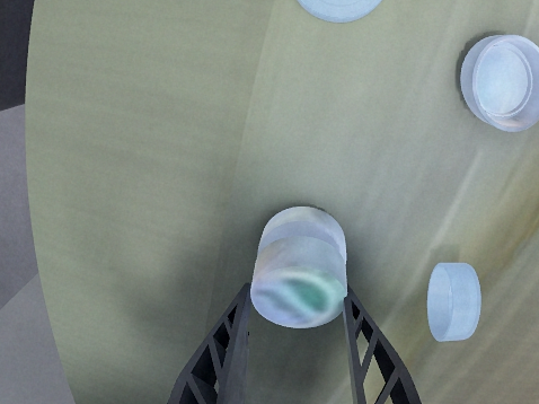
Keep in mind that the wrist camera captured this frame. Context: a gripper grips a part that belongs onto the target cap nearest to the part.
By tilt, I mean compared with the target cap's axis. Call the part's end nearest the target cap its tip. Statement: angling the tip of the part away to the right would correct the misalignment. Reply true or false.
true
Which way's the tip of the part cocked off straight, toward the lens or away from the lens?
Toward
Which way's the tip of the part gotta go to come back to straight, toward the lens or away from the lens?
Away
